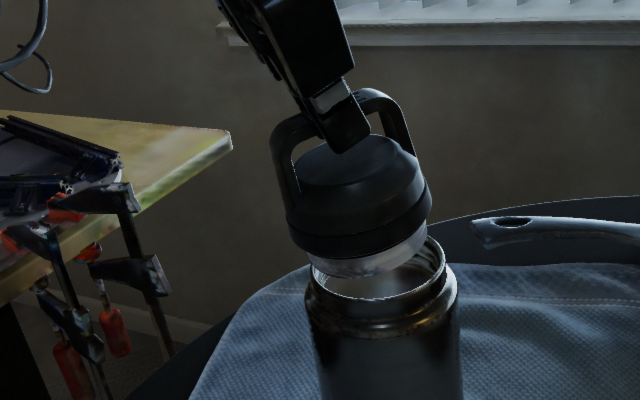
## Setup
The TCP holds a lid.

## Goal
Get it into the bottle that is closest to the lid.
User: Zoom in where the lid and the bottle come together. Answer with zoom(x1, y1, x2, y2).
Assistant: zoom(280, 130, 550, 400)
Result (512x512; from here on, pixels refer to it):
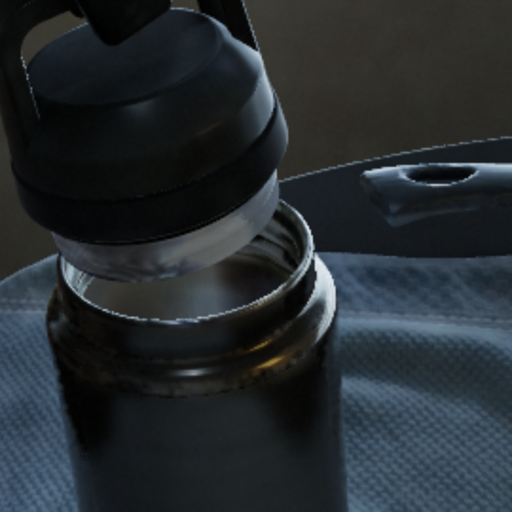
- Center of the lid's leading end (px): (165, 209)
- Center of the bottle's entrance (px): (183, 246)
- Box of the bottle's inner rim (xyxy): [62, 183, 305, 319]
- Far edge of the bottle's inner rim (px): (175, 185)
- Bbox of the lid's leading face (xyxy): [55, 145, 279, 282]
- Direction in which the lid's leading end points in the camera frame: [0.26, 0.84, 0.48]
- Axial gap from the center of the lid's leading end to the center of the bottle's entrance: 6.0 mm
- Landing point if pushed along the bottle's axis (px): (167, 226)
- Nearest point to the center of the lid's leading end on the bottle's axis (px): (181, 228)
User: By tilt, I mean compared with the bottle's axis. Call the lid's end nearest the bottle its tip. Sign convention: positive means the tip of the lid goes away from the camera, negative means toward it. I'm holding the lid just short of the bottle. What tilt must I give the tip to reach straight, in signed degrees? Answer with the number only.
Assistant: -2
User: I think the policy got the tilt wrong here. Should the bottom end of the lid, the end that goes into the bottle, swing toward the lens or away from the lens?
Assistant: toward
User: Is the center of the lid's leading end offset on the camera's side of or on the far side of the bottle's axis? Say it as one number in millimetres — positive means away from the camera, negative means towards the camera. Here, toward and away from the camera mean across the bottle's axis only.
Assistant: 11.7
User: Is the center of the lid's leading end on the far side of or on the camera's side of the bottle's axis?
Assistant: Far side
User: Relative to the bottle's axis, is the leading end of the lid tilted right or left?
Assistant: Right
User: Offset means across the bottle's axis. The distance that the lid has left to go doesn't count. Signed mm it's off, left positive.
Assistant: 3.9 mm
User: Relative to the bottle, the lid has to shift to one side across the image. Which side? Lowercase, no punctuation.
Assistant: right
